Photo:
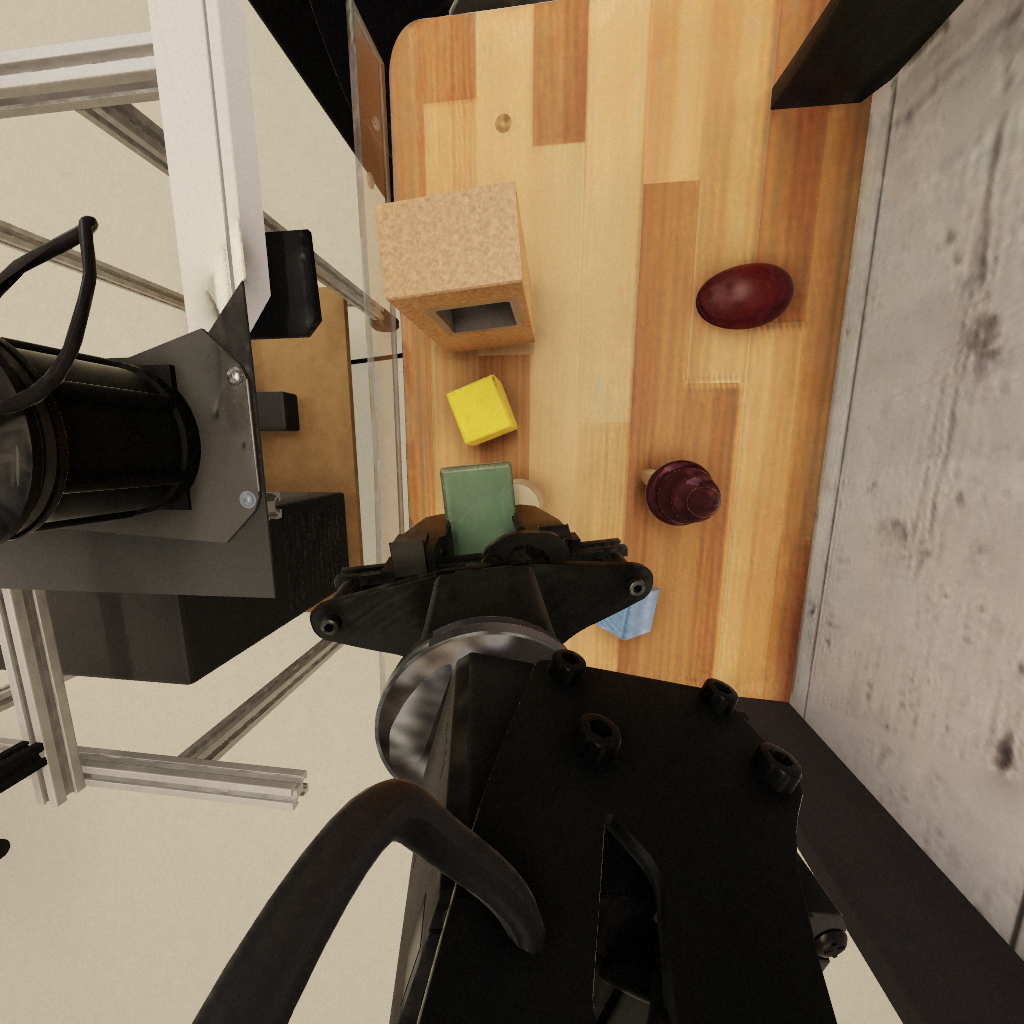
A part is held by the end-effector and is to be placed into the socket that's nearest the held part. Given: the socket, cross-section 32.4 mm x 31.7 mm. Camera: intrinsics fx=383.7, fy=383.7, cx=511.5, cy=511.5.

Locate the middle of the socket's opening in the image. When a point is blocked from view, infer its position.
[479, 318]
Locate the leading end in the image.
[476, 464]
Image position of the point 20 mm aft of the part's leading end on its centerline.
[481, 508]
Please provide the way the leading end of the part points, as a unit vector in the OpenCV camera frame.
[-0.09, -0.99, -0.14]
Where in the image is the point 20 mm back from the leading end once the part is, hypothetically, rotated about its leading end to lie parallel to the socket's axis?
[481, 508]
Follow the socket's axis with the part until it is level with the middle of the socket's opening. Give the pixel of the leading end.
[461, 305]
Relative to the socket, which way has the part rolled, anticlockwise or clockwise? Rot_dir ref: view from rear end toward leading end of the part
clockwise
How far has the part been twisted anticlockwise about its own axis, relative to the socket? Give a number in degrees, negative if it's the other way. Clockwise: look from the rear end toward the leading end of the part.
-9.2
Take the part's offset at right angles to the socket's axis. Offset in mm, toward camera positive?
17.3 mm
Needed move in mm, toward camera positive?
-17.3 mm
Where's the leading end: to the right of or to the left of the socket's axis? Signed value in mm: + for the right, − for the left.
-7.1
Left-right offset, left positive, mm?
7.1 mm
